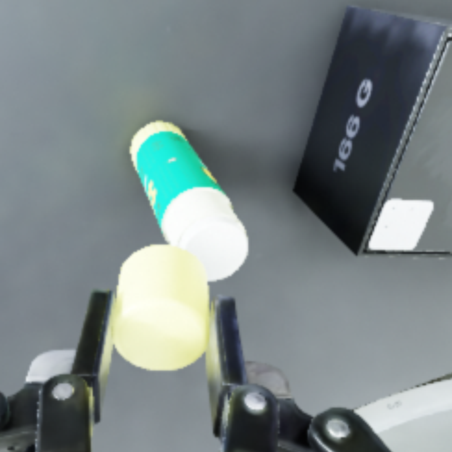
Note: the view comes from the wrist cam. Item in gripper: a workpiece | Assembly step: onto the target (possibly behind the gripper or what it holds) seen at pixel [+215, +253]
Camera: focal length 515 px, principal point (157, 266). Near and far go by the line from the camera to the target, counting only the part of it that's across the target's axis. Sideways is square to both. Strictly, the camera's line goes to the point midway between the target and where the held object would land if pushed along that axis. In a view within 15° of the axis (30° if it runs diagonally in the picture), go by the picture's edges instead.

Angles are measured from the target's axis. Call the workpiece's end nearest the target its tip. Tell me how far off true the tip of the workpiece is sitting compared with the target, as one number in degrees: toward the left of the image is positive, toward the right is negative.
-14°
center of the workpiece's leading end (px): (163, 280)
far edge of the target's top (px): (225, 278)
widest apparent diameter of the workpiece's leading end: 87 px
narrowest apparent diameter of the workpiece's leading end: 68 px
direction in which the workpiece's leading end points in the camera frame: [0.04, -0.60, 0.80]
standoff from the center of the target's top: 5 mm
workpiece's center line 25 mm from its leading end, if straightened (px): (179, 324)
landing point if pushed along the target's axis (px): (160, 272)
